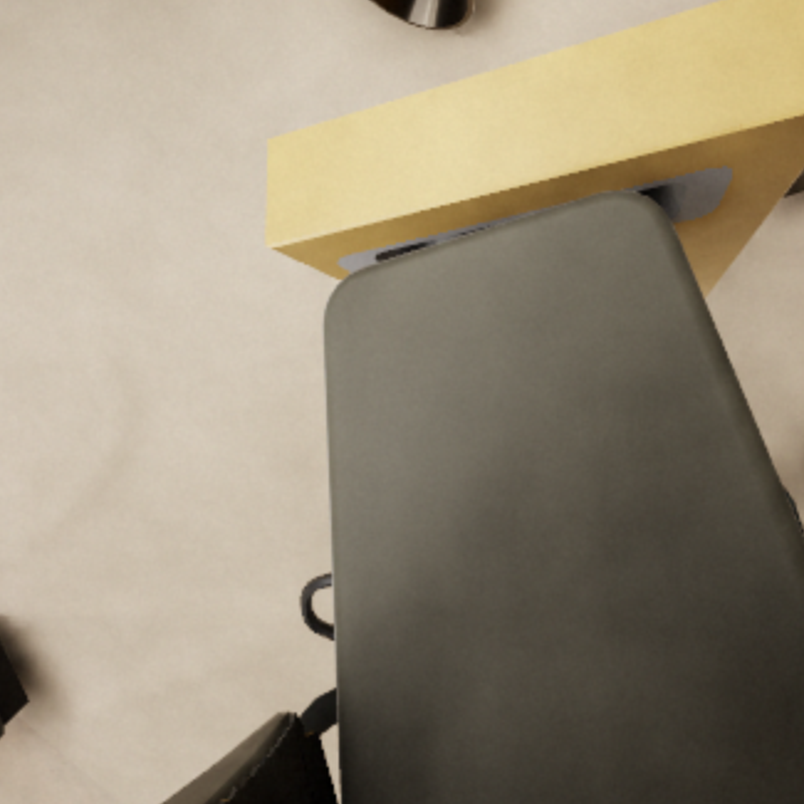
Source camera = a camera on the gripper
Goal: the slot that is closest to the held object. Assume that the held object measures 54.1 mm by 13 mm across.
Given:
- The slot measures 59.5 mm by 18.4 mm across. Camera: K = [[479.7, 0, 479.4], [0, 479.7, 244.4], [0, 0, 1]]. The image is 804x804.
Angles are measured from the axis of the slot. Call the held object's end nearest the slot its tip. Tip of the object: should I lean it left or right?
Right.
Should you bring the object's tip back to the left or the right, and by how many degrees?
The right, 3.3°
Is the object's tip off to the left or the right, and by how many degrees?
The left, 3.3°
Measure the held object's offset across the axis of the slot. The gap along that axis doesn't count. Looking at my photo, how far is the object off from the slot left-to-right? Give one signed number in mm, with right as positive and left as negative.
-8 mm
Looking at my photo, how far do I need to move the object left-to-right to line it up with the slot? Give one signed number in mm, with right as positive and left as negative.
+8 mm
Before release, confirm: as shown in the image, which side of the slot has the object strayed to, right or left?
Left
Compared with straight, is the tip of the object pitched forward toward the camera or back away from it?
The tip is pitched back away from the camera.
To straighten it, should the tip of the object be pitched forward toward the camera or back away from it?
The tip should be pitched forward toward the camera.
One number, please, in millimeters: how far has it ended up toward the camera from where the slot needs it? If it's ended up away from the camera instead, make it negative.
+17 mm
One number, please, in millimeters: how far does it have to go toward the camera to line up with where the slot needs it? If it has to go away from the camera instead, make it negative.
-17 mm
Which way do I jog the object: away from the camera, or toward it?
away
